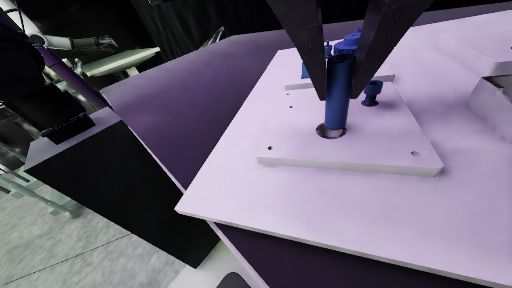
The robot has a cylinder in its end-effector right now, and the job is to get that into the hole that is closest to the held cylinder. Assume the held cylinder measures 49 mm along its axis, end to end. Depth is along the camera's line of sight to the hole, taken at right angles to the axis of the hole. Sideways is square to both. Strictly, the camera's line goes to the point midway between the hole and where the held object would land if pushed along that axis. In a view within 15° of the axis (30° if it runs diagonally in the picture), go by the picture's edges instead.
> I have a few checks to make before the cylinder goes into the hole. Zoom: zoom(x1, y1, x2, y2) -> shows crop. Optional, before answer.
zoom(290, 50, 400, 160)
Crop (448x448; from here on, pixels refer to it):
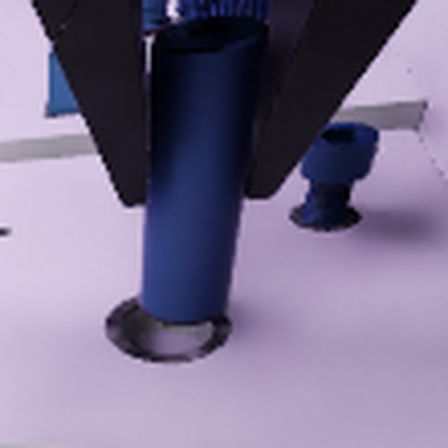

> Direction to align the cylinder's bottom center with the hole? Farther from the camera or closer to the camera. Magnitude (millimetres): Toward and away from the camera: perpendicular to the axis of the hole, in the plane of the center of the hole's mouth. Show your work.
Bottom at (183, 303), hole at (165, 325)
Gap along the axis ≈ 2.7 mm
Pushed straight in, it lands at (182, 314)
Its miss has a component of 11.4 px farther from the camera
Scale that way ≈ 3.16 px/mm
Offset = 11.4 / 3.16 = 3.6 mm
Answer: 3.6 mm closer

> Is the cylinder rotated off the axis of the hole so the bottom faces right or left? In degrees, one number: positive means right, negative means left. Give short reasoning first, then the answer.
Bottom at (183, 303)
30 mm back along its center line: (197, 154)
If it were straight, that would be at (197, 156)
The difference has a component of 0.1 px left
At about 6.74 px/mm, that's 0.1 / 6.74 = 0.0 mm
Its top leans asin(0.0 / 30) = 0° that way
Answer: 0

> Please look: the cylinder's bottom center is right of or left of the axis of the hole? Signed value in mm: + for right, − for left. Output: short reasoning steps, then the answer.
Bottom at (183, 303), hole at (165, 325)
Gap along the axis ≈ 2.7 mm
Pushed straight in, it lands at (182, 314)
Its miss has a component of 15.1 px right
Scale that way ≈ 5.64 px/mm
Offset = 15.1 / 5.64 = 2.7 mm
Answer: 2.7

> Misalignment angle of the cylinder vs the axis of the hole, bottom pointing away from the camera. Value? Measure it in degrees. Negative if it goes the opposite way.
-1

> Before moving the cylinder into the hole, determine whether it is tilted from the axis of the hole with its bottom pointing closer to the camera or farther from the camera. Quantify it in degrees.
1° closer
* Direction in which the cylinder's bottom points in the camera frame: [0.22, 0.75, 0.63]
